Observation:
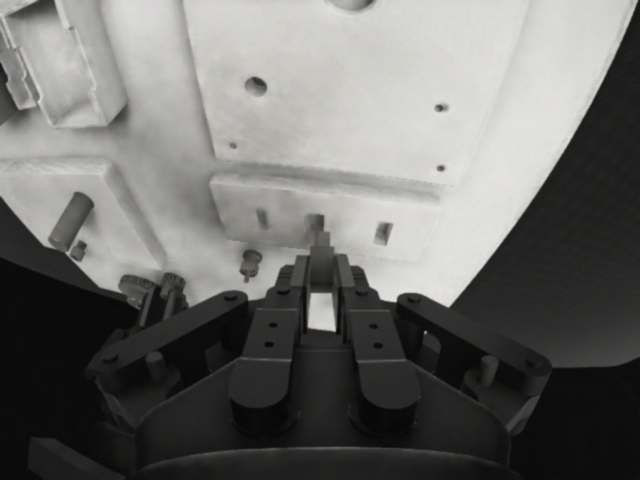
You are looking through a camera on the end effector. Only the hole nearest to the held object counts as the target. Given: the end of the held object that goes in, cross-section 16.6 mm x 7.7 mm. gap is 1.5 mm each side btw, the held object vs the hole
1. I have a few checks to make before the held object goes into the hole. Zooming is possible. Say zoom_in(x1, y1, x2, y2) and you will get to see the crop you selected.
zoom_in(250, 190, 380, 320)
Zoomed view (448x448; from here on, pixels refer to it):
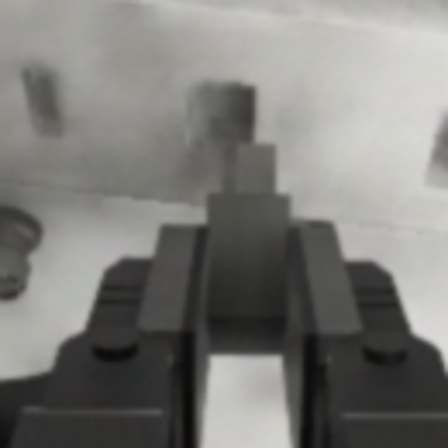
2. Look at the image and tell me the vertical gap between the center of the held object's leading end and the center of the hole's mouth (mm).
7.3 mm
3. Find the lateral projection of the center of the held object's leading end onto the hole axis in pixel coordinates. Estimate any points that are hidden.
(213, 161)
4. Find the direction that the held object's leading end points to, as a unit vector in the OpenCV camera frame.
[0.02, -0.92, 0.40]
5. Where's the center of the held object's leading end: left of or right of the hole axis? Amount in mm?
right, 5.4 mm
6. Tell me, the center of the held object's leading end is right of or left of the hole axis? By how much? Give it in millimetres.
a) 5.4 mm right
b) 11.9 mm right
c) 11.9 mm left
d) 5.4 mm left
a
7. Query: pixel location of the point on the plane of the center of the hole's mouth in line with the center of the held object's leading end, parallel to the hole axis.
(254, 128)
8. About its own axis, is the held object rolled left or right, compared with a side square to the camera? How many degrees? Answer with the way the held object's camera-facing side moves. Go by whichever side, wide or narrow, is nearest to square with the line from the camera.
right, 0.5°
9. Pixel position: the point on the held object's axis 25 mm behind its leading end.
(246, 325)
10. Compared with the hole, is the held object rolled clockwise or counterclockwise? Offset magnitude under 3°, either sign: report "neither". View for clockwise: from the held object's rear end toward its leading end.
neither
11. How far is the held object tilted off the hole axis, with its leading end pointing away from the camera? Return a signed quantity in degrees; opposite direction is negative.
-10.9
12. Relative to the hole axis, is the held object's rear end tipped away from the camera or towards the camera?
away
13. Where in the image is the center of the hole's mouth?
(220, 123)
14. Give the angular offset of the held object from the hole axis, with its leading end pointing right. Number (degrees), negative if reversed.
-7.5
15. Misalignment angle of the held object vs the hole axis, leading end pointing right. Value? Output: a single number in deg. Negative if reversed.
-7.5
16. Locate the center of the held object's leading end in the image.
(248, 166)
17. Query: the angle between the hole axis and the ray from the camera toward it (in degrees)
53.0°
